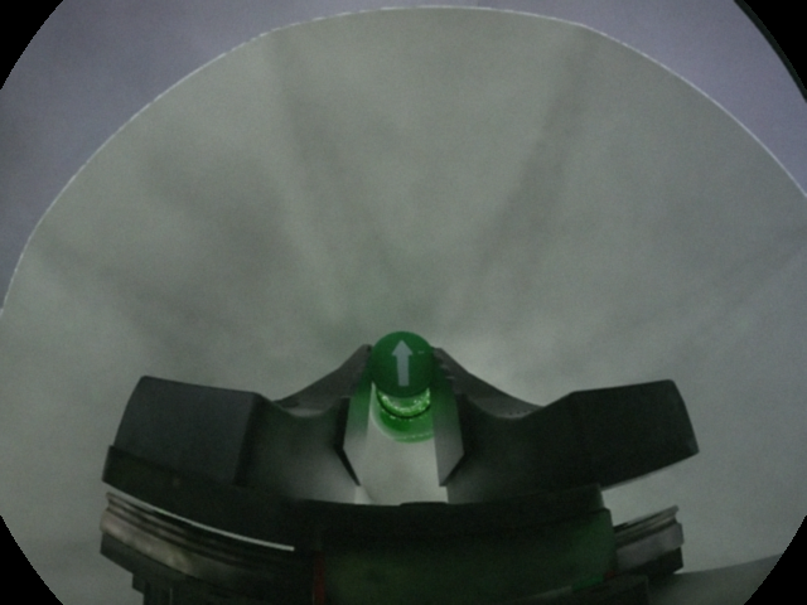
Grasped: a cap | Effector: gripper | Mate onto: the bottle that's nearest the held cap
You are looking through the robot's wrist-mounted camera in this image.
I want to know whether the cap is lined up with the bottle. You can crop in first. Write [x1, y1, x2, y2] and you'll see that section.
[340, 310, 470, 440]
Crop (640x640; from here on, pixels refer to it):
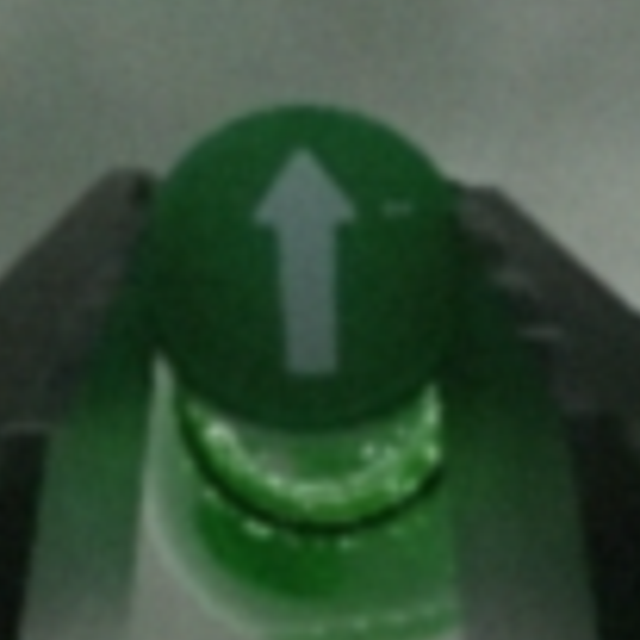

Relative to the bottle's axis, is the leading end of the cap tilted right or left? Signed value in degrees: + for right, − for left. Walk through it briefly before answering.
Leading end at (303, 289)
10 mm back along its center line: (306, 268)
If it were straight, that would be at (294, 267)
The difference has a component of 11.5 px right
At about 11.42 px/mm, that's 11.5 / 11.42 = 1.0 mm
Its rear end leans asin(1.0 / 10) = 6° that way, so its leading end points left
So: -6

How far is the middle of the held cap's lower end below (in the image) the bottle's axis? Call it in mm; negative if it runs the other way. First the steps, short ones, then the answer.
Leading end at (303, 289), bottle at (316, 370)
Gap along the axis ≈ 2.6 mm
Pushed straight on, it lands at (305, 294)
Its miss has a component of 75.7 px up in the image
Scale that way ≈ 10.33 px/mm
Offset = 75.7 / 10.33 = 7.3 mm
So: -7.3

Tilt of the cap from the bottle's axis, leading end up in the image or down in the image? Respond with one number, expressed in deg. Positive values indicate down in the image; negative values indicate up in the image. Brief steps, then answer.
Leading end at (303, 289)
10 mm back along its center line: (306, 268)
If it were straight, that would be at (294, 267)
The difference has a component of 1.4 px down in the image
At about 11.13 px/mm, that's 1.4 / 11.13 = 0.1 mm
Its rear end leans asin(0.1 / 10) = 1° that way, so its leading end points up in the image
So: -1

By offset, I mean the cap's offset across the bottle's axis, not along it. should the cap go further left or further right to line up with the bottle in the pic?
further right
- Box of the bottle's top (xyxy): [186, 243, 447, 499]
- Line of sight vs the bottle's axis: 9°
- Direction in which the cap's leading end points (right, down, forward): [-0.03, 0.38, 0.92]
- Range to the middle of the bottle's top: 14.7 cm
